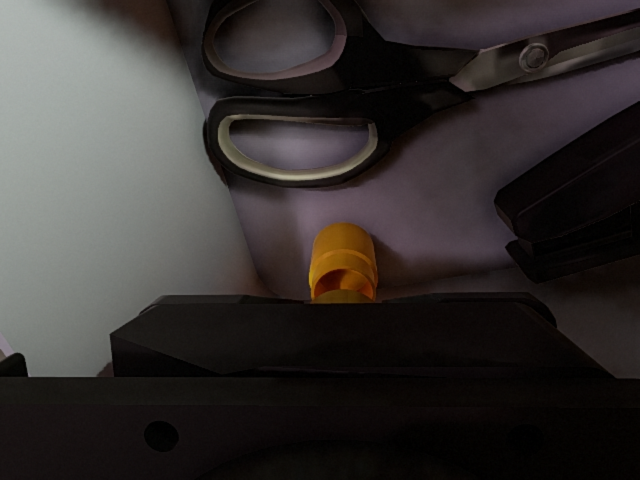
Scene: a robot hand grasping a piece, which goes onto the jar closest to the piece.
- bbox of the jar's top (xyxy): [310, 265, 375, 320]
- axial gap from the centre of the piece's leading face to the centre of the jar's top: 19.8 mm
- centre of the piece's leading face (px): (342, 328)
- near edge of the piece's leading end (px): (342, 289)
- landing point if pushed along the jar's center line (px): (342, 294)
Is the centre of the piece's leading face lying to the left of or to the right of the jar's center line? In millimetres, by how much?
0.1 mm left
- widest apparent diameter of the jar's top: 65 px
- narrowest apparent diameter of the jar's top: 54 px
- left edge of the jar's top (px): (310, 293)
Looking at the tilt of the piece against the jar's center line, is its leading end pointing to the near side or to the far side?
far side
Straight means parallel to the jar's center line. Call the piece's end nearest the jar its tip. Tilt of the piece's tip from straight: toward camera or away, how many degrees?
Away, 9°
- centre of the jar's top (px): (343, 293)
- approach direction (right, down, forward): [0.05, -0.45, 0.89]
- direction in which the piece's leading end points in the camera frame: [0.05, -0.31, 0.95]
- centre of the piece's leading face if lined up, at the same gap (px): (343, 327)
